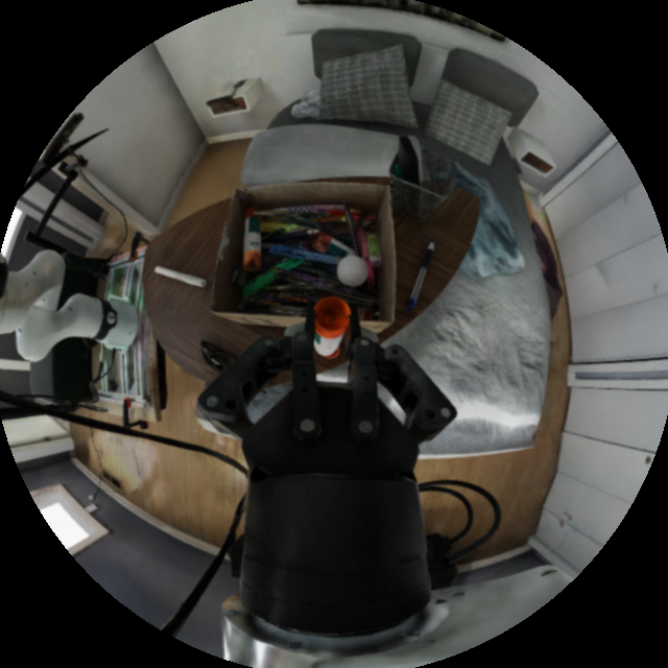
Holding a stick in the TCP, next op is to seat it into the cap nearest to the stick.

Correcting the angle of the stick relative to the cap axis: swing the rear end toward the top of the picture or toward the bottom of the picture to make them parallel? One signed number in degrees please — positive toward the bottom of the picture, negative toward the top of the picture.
9
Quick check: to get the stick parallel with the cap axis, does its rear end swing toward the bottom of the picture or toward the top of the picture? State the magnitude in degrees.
9 degrees down
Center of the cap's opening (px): x=330, y=349
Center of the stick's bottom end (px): x=325, y=345
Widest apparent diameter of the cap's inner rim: 17 px
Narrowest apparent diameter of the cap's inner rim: 16 px
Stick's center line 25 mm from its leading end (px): x=326, y=339
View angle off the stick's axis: 13 degrees
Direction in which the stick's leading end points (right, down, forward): [-0.08, 0.27, 0.96]
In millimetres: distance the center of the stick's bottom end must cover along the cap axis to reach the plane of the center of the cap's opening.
Can't tell exactly from nearly end-on: probably 60 to 95 mm. A look from the side would settle it.
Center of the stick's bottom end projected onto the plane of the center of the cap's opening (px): x=330, y=348
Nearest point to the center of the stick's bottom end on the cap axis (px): x=325, y=345
